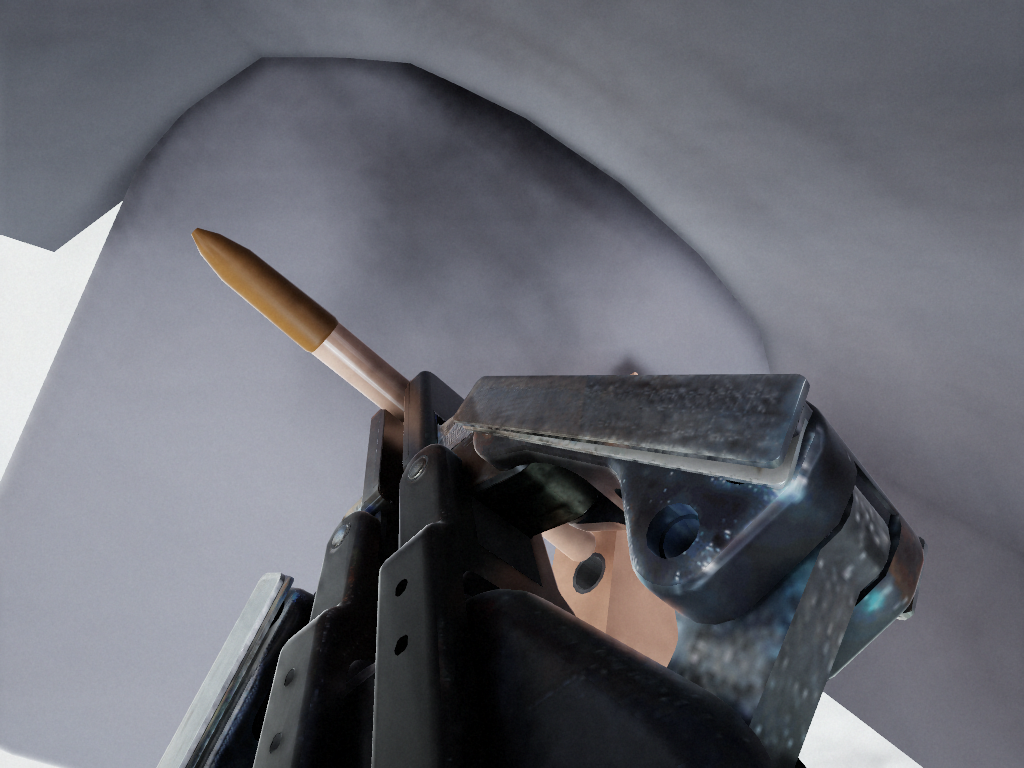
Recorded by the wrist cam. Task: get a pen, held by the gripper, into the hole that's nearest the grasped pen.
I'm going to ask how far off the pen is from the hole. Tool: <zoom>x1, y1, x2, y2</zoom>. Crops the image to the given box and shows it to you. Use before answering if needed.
<zoom>530, 490, 640, 600</zoom>
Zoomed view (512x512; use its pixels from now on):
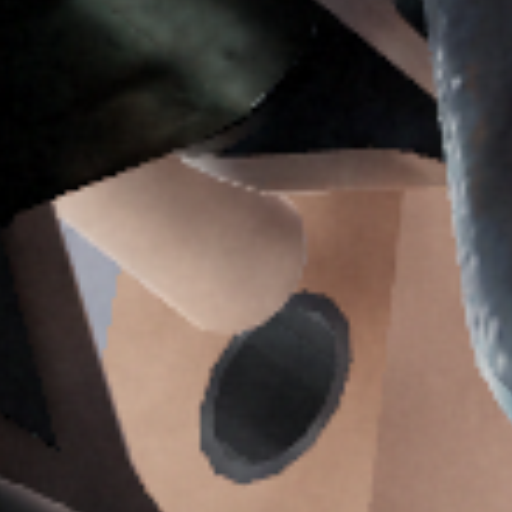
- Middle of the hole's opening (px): (273, 385)
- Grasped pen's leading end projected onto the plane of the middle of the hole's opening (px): (319, 319)
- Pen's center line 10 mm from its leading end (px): (151, 187)
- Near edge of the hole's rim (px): (317, 418)

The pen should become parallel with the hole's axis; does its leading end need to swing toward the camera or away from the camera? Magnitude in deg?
Toward, 1°

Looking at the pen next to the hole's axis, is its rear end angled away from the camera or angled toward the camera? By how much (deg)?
Toward, 1°
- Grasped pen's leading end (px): (257, 274)
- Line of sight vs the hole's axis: 53°
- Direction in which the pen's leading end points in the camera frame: [0.69, 0.63, 0.36]

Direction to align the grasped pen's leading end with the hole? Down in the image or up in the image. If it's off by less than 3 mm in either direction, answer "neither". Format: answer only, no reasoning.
Down

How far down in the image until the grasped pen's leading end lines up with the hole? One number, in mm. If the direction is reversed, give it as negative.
5.0

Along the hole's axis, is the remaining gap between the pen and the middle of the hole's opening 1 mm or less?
No
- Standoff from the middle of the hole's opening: 5.7 mm
